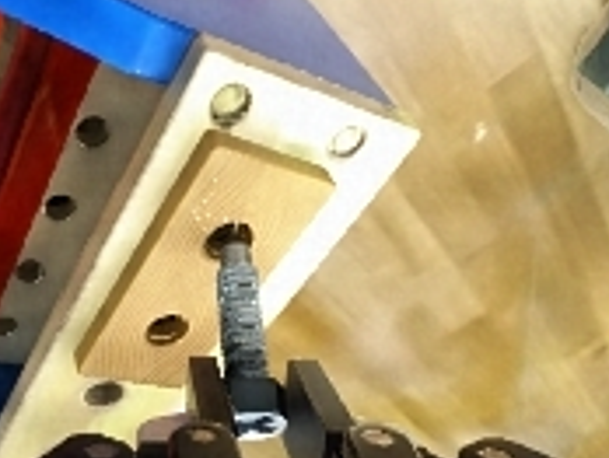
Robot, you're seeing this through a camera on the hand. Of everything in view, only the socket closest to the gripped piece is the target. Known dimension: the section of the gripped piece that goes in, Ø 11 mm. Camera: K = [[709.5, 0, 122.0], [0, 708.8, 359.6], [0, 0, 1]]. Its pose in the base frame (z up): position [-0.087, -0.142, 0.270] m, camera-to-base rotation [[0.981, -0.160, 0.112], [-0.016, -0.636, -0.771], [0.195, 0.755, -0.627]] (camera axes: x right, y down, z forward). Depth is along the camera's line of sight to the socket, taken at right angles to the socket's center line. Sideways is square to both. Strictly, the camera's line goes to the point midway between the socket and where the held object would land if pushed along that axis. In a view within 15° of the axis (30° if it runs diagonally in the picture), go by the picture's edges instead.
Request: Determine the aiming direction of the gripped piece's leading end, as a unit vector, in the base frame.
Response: [0.19, 0.25, -0.95]
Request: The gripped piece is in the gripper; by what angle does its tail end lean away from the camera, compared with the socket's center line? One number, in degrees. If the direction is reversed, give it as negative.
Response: 9
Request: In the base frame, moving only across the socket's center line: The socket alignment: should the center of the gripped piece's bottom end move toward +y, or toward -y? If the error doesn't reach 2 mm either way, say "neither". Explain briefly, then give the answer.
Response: Move to the right ≈ -0.5 mm, along [0.92, 0.40, 0.00]
Move further from the camera ≈ -0.4 mm, along [0.40, -0.92, 0.00]
y: -0.5 × 0.4 + -0.4 × -0.92 = 0.2 mm
Answer: neither
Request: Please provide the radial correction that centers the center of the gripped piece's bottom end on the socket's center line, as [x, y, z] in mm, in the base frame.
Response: [-0.7, 0.2, 0.0]
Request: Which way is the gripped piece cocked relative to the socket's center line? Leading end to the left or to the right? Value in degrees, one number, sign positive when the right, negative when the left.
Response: 16
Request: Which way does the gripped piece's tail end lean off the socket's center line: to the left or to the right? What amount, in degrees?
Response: 16° left
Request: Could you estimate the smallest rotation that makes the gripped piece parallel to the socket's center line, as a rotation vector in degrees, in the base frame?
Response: [-15, 11, 0]
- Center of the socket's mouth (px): (229,242)
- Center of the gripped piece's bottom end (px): (234,249)
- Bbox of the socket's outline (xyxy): [205, 222, 253, 260]
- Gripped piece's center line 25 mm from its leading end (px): (242,331)
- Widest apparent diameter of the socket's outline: 51 px
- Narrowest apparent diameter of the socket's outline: 35 px
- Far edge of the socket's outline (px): (236,257)
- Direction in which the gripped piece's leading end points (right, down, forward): [-0.01, -0.91, 0.42]
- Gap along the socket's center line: 3.1 mm
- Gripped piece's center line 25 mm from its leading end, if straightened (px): (264,315)
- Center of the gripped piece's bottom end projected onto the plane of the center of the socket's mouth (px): (231,242)
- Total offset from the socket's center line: 0.7 mm
